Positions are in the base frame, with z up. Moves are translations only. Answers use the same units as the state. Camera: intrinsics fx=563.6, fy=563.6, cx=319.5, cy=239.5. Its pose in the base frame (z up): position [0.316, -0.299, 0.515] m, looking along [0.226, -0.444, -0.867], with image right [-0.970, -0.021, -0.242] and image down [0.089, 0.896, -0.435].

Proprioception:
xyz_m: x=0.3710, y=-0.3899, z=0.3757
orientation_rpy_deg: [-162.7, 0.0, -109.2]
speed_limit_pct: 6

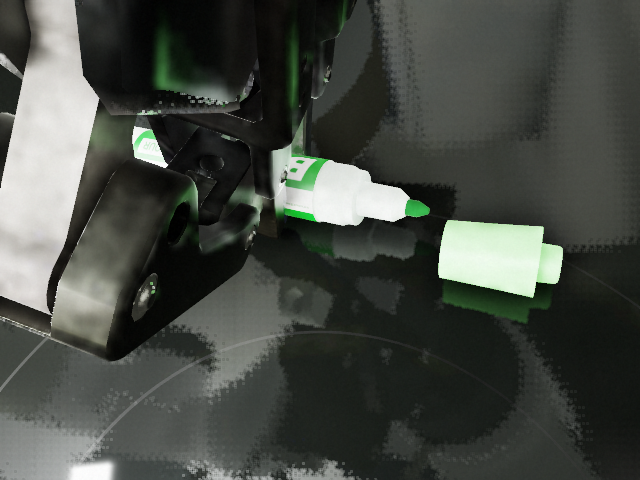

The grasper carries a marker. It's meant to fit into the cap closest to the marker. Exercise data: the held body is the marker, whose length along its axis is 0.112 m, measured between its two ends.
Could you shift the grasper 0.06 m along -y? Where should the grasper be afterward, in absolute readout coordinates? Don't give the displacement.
x=0.3710, y=-0.4499, z=0.3757
